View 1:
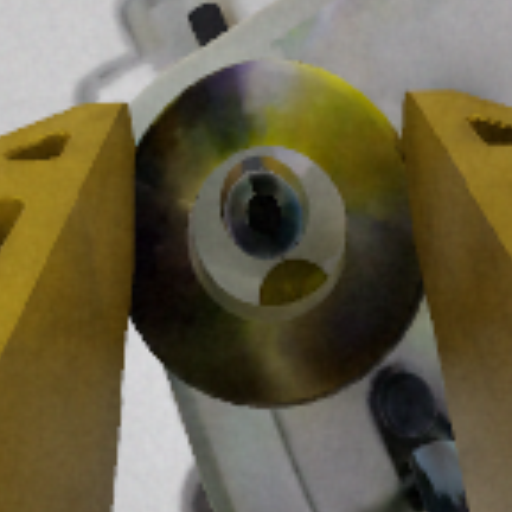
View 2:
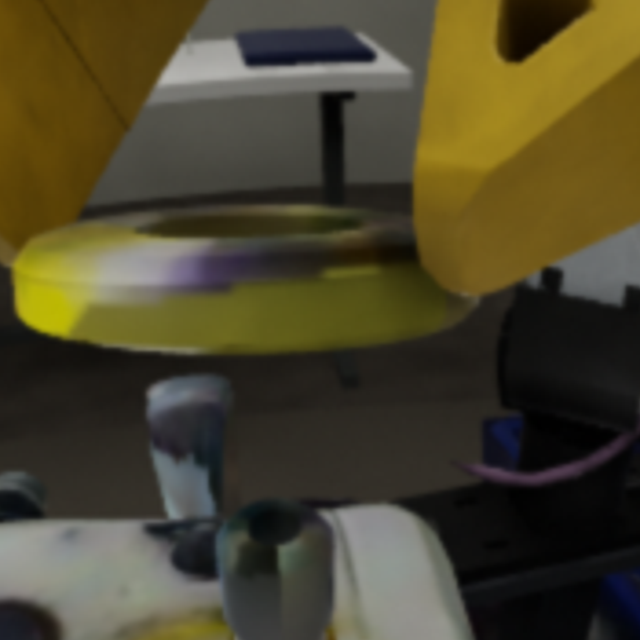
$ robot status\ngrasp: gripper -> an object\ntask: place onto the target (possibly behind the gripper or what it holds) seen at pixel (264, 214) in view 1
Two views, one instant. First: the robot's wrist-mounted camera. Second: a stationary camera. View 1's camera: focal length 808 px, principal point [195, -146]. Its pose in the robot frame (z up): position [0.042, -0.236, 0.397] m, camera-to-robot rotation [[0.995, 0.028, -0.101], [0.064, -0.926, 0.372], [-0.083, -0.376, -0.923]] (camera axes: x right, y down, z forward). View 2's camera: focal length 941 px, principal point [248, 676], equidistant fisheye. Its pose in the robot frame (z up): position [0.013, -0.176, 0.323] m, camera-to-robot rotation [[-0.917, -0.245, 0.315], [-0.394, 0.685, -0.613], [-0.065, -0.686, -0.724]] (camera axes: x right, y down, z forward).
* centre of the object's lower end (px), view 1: [265, 219]
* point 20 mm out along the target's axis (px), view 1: [263, 219]
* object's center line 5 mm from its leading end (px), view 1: [265, 230]
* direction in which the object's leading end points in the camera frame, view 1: [0.09, 0.19, 0.98]
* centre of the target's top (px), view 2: [273, 527]
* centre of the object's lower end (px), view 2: [253, 293]
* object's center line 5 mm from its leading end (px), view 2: [254, 231]
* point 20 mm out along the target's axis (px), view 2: [260, 332]
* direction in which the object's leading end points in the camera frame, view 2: [-0.01, 0.81, 0.59]
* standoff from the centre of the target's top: 23.5 mm
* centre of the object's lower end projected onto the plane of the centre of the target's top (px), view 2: [269, 528]
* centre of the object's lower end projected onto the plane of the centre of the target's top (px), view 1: [266, 212]

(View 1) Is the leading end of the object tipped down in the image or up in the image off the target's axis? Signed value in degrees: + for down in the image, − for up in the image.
-11

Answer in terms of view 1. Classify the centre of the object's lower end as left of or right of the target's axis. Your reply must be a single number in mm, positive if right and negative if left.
+0.3

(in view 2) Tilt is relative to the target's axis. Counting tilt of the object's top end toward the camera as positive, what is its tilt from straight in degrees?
-10°
